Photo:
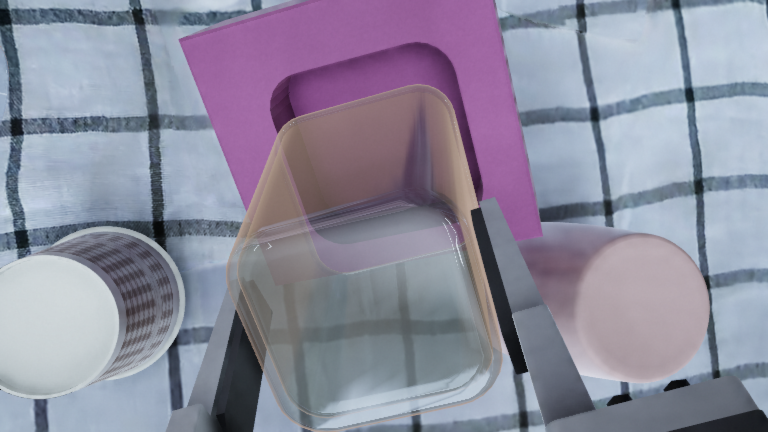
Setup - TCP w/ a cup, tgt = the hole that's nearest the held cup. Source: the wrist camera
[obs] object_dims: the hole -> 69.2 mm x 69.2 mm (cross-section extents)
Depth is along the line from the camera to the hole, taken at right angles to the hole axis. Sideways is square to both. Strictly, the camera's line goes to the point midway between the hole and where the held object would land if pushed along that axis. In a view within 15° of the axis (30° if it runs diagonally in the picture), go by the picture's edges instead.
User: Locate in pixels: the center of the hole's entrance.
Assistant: x=377, y=150
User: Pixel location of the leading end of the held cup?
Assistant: x=379, y=186
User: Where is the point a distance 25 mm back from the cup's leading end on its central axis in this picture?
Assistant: x=377, y=213
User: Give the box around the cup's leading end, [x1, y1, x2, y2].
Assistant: [264, 74, 487, 283]
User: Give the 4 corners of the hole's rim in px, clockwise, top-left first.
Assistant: x=259, y=83, x=446, y=32, x=490, y=216, x=319, y=250
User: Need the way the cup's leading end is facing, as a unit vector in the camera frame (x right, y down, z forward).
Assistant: [0.02, -0.39, 0.92]
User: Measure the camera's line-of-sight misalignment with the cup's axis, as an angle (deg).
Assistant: 21°
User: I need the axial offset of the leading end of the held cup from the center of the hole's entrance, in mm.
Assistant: 12.3 mm
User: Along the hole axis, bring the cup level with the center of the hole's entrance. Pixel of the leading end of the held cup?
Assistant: x=384, y=173
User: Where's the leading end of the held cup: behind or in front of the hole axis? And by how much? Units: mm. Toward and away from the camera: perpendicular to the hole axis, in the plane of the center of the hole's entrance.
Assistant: behind, 7.1 mm
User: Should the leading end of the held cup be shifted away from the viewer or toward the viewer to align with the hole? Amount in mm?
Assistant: toward, 7.1 mm
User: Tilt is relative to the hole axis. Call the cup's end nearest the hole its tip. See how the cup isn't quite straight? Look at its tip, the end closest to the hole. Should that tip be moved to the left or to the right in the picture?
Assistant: Right
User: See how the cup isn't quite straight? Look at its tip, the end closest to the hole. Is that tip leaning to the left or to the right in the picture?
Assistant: Left
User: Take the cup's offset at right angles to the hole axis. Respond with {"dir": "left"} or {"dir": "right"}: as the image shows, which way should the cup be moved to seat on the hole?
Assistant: {"dir": "left"}
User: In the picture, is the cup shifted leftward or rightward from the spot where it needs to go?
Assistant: It's shifted rightward.
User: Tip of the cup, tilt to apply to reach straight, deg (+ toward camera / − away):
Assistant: 4°
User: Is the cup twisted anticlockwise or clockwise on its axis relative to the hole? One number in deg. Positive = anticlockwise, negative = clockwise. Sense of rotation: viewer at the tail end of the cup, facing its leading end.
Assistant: 0
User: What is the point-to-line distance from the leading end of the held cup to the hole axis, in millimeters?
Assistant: 9.3 mm
